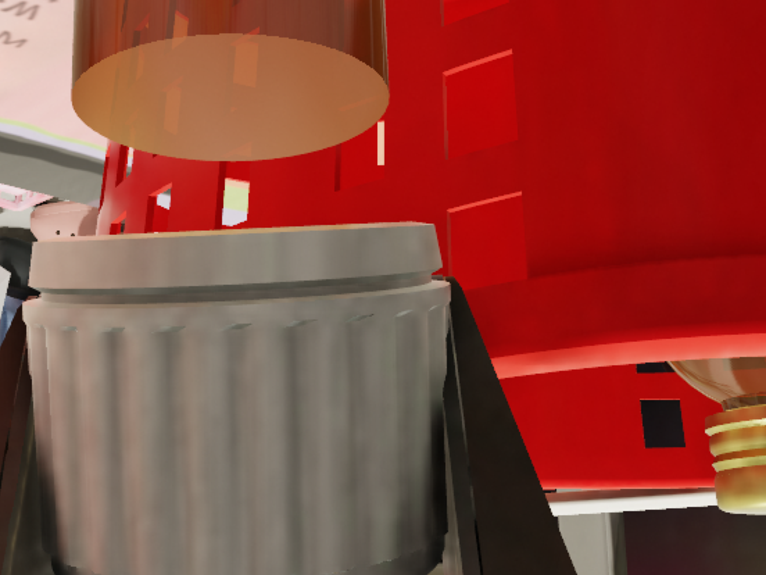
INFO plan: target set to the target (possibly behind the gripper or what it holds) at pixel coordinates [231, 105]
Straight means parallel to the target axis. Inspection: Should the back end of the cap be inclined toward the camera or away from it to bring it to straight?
The back end should be inclined 17° toward the camera.

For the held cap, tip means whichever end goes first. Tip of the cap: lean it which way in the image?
Right

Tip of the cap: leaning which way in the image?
Left

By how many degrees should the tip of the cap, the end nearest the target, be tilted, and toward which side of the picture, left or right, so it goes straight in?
2° to the right

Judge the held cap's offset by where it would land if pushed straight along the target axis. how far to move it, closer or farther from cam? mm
closer, 4 mm
